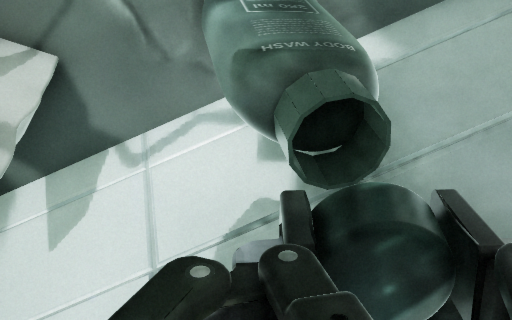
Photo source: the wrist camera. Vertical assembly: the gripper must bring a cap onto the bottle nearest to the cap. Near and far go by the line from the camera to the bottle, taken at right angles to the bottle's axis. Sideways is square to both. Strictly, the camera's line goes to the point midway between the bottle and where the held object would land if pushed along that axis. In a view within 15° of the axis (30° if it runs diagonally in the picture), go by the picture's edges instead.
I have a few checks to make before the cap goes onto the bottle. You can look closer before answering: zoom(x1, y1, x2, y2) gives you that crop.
zoom(180, 10, 490, 320)
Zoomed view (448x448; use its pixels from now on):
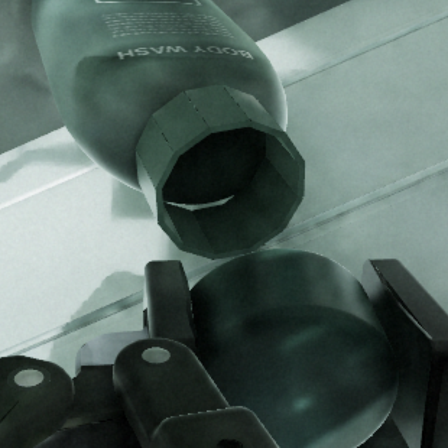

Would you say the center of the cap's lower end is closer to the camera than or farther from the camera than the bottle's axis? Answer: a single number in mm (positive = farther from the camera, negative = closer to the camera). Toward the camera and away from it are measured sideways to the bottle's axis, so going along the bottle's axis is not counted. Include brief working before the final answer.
Leading end at (271, 321), bottle at (231, 192)
Gap along the axis ≈ 21.7 mm
Pushed straight on, it lands at (236, 262)
Its miss has a component of 61.8 px farther from the camera
Scale that way ≈ 3.74 px/mm
Offset = 61.8 / 3.74 = 16.5 mm
Answer: 16.5

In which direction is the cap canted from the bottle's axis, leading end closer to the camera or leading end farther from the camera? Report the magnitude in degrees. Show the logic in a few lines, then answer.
Leading end at (271, 321)
20 mm back along its center line: (292, 386)
If it were straight, that would be at (312, 389)
The difference has a component of 11.2 px closer to the camera
At about 3.92 px/mm, that's 11.2 / 3.92 = 2.9 mm
Its tail end leans asin(2.9 / 20) = 8° that way, so its leading end points farther from the camera
Answer: 8 degrees farther

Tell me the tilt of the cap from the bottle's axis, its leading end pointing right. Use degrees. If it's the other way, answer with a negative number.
8

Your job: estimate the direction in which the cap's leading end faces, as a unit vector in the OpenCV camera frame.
[-0.01, -0.46, 0.89]

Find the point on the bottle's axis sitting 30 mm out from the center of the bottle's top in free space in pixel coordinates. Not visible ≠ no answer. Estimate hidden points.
(285, 272)

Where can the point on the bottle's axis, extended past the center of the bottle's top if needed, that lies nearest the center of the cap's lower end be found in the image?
(268, 247)

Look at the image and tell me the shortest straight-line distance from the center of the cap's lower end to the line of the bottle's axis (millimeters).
17.9
